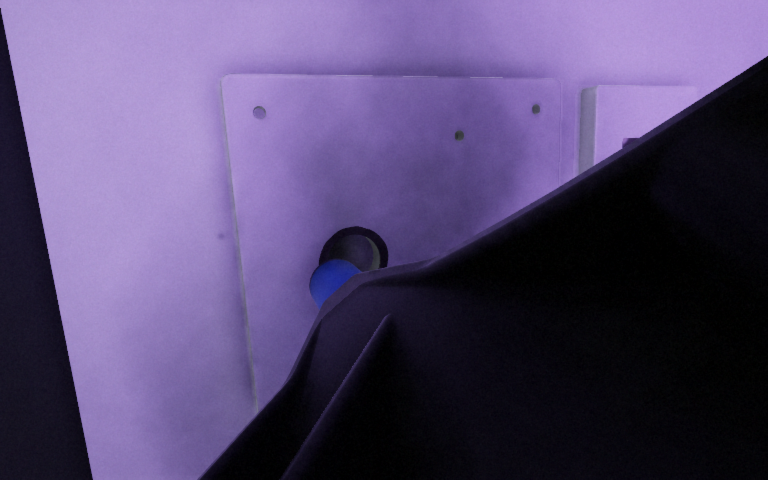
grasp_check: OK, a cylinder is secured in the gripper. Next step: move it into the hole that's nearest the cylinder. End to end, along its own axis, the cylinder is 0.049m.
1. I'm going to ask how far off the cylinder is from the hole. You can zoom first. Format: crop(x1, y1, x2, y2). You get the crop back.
crop(240, 190, 420, 370)
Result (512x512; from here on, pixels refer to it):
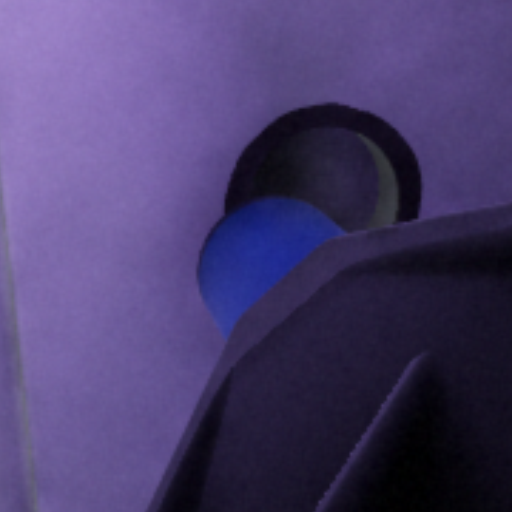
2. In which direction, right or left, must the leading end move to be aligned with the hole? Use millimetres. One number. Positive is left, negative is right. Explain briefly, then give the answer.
Leading end at (271, 267), hole at (325, 204)
Gap along the axis ≈ 0.2 mm
Pushed straight in, it lands at (270, 267)
Its miss has a component of 55.6 px left
Scale that way ≈ 9.06 px/mm
Offset = 55.6 / 9.06 = 6.1 mm
=> -6.1
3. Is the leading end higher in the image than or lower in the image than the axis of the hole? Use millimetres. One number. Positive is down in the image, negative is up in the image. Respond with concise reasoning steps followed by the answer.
Leading end at (271, 267), hole at (325, 204)
Gap along the axis ≈ 0.2 mm
Pushed straight in, it lands at (270, 267)
Its miss has a component of 58.0 px down in the image
Scale that way ≈ 9.0 px/mm
Offset = 58.0 / 9.0 = 6.4 mm
=> 6.4
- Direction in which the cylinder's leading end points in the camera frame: [-0.32, -0.16, 0.93]
